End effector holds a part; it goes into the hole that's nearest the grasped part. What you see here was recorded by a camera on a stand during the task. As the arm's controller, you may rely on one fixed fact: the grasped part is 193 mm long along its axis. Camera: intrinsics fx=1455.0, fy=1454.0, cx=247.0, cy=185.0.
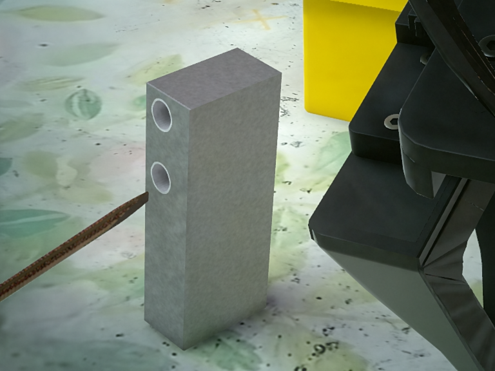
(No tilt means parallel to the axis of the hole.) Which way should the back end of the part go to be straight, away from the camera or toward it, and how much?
Toward the camera, 8 degrees.

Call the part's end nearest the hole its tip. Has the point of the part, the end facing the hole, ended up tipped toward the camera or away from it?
Toward the camera

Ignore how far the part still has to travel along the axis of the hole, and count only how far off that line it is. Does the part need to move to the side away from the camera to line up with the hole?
No

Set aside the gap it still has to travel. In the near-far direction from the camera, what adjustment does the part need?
Move it nearer the camera.

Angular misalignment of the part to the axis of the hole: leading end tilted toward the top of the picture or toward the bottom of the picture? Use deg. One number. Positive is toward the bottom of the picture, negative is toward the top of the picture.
-9

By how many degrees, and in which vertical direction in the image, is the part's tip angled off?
9° up

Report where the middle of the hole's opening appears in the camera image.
x=160, y=177

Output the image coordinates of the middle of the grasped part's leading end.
x=147, y=195

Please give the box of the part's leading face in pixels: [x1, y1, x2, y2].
[146, 190, 148, 201]

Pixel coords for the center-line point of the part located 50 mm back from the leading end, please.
x=36, y=269

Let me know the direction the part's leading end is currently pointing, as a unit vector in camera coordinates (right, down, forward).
[0.74, -0.51, 0.44]

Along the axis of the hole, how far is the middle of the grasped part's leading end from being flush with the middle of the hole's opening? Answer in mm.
4 mm

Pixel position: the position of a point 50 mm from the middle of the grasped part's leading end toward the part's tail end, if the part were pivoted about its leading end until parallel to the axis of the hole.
x=33, y=246

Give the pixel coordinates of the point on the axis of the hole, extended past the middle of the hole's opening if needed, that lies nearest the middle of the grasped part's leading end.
x=152, y=181

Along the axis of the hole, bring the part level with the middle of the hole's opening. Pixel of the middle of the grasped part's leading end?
x=155, y=192
